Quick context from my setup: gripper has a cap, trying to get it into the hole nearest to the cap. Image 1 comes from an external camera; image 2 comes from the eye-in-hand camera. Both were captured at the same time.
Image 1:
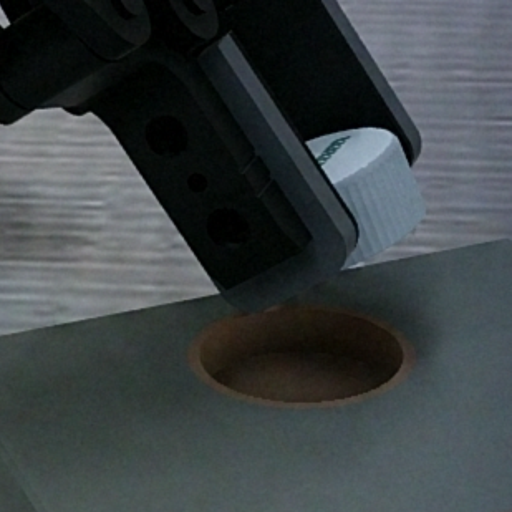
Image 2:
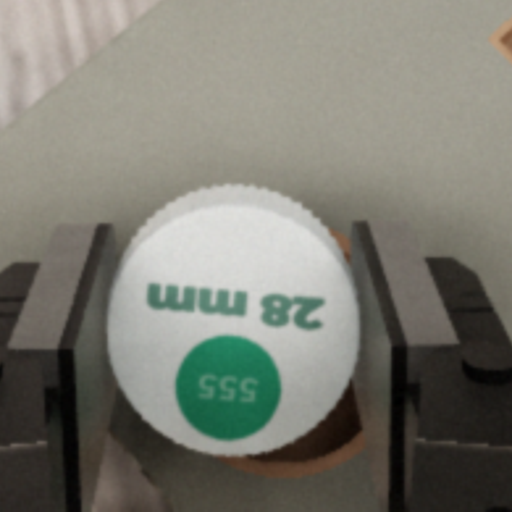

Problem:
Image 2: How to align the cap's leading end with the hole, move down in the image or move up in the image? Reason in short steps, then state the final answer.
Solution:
Bottom at x=233, y=304, hole at x=282, y=343
Gap along the axis ≈ 16.5 mm
Pushed straight in, it lands at x=233, y=324
Its miss has a component of 18.5 px up in the image
Scale that way ≈ 7.28 px/mm
Offset = 18.5 / 7.28 = 2.5 mm
=> Down
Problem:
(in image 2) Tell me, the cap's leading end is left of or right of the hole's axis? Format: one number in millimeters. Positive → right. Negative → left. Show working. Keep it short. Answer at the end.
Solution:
Bottom at x=233, y=304, hole at x=282, y=343
Gap along the axis ≈ 16.5 mm
Pushed straight in, it lands at x=233, y=324
Its miss has a component of 48.1 px left
Scale that way ≈ 7.17 px/mm
Offset = 48.1 / 7.17 = 6.7 mm
=> -6.7
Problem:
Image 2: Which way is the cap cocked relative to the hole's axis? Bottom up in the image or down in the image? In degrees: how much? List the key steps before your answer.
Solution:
Bottom at x=233, y=304
10 mm back along its center line: x=233, y=321
If it were straight, that would be at x=233, y=289
The difference has a component of 30.9 px down in the image
At about 8.39 px/mm, that's 30.9 / 8.39 = 3.7 mm
Its top leans asin(3.7 / 10) = 22° that way, so its bottom points up in the image
=> 22° up
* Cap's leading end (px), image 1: x=330, y=243
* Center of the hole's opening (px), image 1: x=300, y=353
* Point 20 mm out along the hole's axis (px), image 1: x=302, y=237
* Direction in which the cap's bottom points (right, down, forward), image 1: [0.39, 0.87, 0.30]
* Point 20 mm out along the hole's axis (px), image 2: x=287, y=319
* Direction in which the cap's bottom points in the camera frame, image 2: [0.01, 0.00, 1.00]
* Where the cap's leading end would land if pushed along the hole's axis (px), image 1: x=328, y=337
